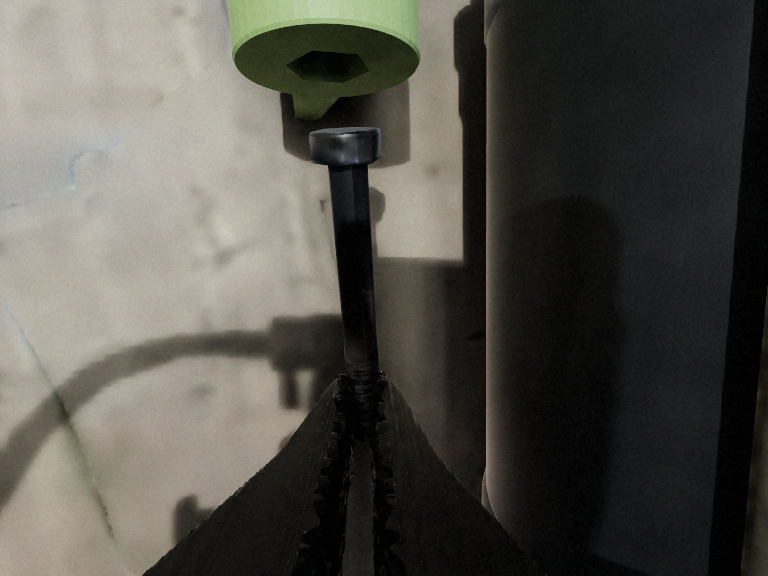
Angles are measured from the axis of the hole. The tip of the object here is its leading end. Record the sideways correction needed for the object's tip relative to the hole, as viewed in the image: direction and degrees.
Right, 2°
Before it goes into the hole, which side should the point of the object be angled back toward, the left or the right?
It should be angled back toward the right.
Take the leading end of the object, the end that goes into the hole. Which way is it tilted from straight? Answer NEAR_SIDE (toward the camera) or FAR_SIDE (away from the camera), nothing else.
NEAR_SIDE
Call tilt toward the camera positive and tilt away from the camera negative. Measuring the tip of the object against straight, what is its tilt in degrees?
+18°
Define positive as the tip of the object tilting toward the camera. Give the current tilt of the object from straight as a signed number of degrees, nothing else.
18
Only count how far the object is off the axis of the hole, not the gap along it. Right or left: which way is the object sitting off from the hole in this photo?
right
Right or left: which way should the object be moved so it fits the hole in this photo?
left
